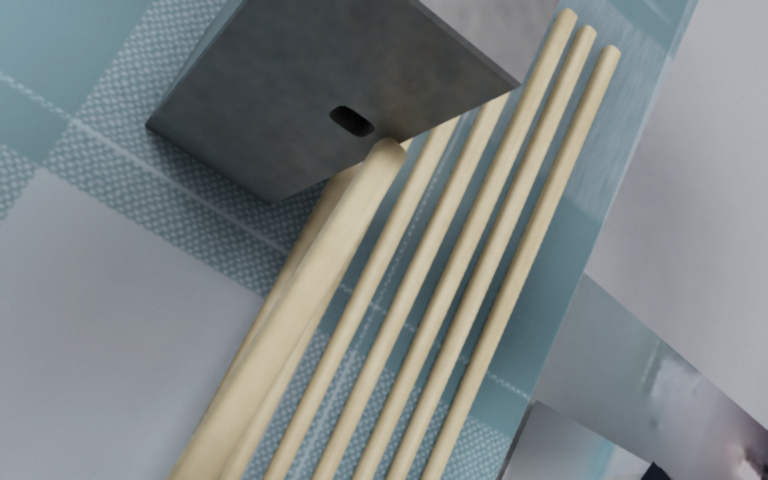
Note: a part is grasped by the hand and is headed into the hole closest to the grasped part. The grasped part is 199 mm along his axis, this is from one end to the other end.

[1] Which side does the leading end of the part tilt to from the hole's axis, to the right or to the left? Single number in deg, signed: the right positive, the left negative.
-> +4
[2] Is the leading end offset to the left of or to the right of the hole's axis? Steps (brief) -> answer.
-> Leading end at (391,149), hole at (351,121)
Gap along the axis ≈ 1.0 mm
Pushed straight in, it lands at (393,145)
Its miss has a component of 48.1 px to the right
Scale that way ≈ 5.52 px/mm
Offset = 48.1 / 5.52 = 8.7 mm
Answer: Right
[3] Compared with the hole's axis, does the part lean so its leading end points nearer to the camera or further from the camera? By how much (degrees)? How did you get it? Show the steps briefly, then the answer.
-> If it were straight, the part would be seen about 64° from end-on
It's seen about 49° from end-on
Its rear end leans 64 - 49 = 15° nearer to the camera, so its leading end points further from the camera
Answer: Further, 15 deg
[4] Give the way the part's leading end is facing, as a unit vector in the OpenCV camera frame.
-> [0.40, -0.72, 0.57]
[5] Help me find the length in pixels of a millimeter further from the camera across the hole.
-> 2.5
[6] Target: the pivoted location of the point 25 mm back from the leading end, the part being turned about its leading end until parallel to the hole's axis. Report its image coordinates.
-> (332,267)
